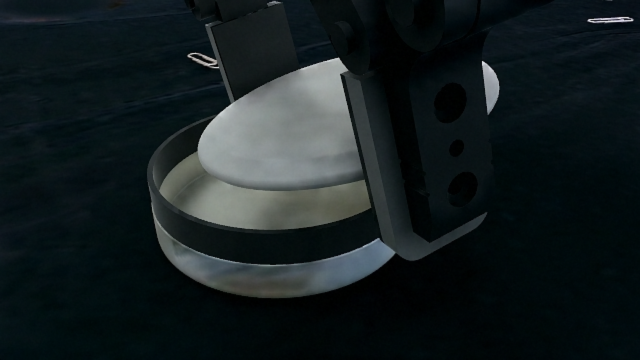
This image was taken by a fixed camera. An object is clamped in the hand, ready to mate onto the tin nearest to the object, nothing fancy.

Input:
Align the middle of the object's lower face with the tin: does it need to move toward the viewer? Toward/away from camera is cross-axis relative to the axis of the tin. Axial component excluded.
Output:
No

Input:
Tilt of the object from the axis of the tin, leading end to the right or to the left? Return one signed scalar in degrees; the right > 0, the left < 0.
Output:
+14

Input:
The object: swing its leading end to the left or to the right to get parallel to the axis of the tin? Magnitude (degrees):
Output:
14 degrees left

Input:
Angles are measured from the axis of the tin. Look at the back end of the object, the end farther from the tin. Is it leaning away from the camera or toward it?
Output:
Away

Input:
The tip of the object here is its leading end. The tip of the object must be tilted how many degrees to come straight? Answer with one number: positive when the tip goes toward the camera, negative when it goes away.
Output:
-3°
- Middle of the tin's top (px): [281, 156]
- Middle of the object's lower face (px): [343, 112]
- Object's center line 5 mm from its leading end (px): [339, 94]
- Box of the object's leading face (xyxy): [200, 57, 499, 193]
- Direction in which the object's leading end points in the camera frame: [0.24, 0.85, 0.46]
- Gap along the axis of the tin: 0.0181 m
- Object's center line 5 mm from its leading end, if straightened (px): [344, 93]
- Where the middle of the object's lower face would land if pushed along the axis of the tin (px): [343, 176]
